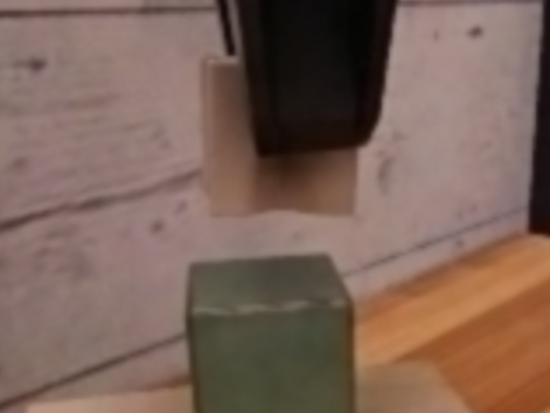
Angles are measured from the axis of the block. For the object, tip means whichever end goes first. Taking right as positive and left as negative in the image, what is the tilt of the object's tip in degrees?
-4°

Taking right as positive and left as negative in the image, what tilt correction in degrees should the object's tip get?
4°

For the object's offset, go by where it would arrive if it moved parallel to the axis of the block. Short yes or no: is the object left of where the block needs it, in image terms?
No

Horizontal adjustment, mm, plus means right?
-2.6 mm

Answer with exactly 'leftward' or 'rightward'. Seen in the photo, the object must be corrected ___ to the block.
leftward
